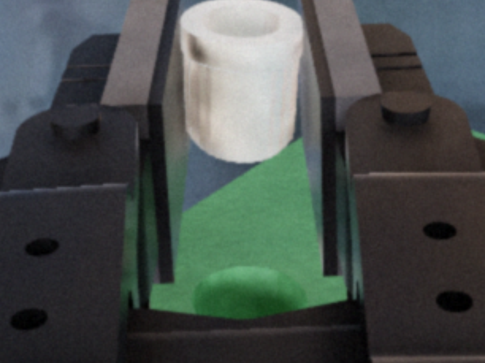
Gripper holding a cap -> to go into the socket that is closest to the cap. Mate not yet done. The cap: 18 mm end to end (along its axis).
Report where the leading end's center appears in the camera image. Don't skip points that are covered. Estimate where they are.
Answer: (240, 141)

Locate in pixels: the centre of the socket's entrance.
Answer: (249, 299)

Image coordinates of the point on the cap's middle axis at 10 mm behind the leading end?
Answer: (242, 74)

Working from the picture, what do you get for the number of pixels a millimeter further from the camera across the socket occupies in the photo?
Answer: 4.4

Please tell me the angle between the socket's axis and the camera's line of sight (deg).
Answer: 53.6

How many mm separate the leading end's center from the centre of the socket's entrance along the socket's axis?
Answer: 23.8 mm

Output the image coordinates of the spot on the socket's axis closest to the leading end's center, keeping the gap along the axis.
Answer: (252, 150)

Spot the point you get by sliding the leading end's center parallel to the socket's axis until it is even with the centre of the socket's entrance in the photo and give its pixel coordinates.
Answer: (238, 289)

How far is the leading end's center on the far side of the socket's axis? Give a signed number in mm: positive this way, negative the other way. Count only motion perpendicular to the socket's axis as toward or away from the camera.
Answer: 2.4

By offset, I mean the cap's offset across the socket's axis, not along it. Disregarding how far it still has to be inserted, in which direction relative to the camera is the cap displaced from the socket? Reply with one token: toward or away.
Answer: away

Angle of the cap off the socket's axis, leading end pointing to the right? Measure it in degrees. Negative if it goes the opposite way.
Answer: -0.8
